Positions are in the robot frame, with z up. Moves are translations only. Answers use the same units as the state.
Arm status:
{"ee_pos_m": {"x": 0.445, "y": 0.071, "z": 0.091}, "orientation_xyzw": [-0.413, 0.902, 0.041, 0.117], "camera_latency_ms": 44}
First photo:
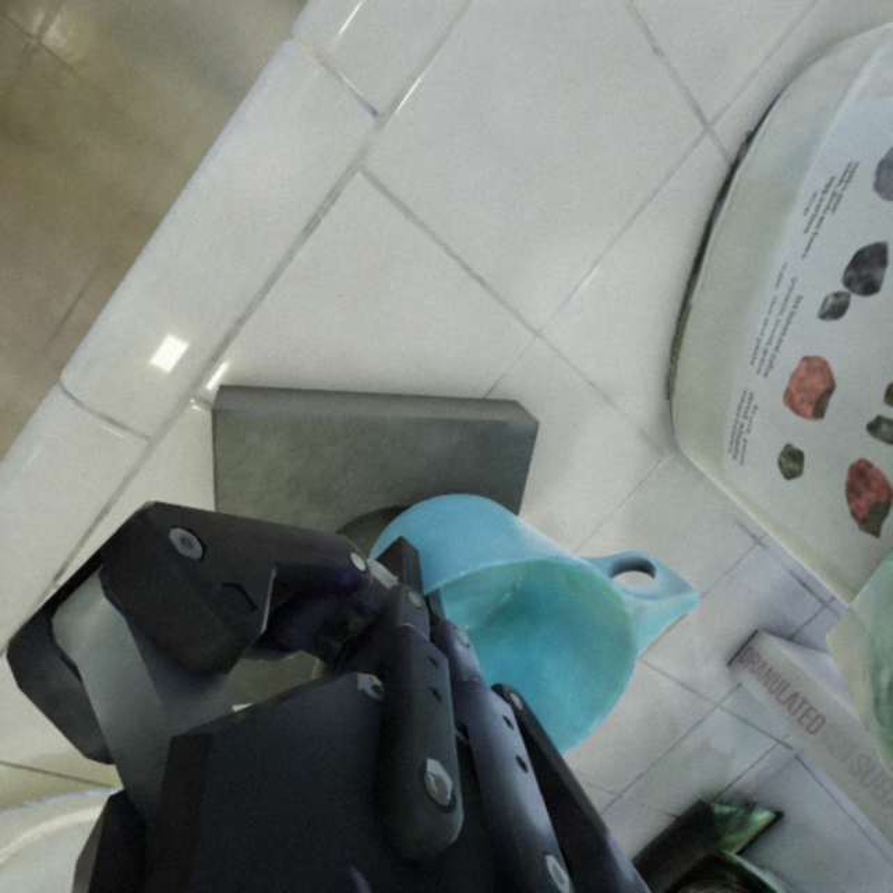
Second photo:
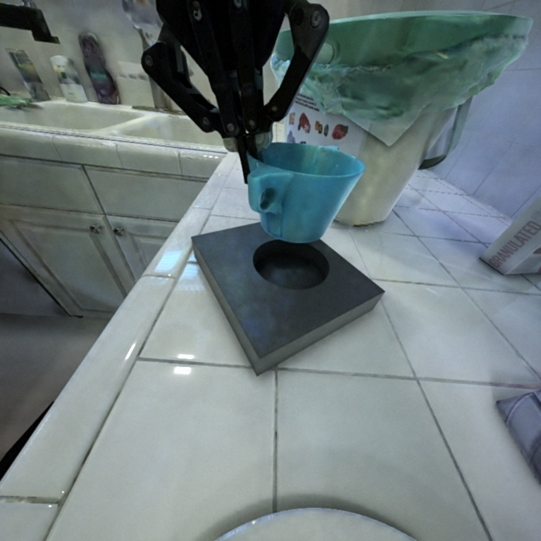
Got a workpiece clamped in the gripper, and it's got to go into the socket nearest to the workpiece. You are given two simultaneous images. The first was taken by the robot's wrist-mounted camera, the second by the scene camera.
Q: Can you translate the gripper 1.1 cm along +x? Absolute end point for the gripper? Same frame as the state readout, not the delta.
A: {"x": 0.456, "y": 0.071, "z": 0.091}

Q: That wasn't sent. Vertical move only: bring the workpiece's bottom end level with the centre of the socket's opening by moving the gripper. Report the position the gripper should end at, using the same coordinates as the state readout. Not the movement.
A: {"x": 0.445, "y": 0.071, "z": 0.068}
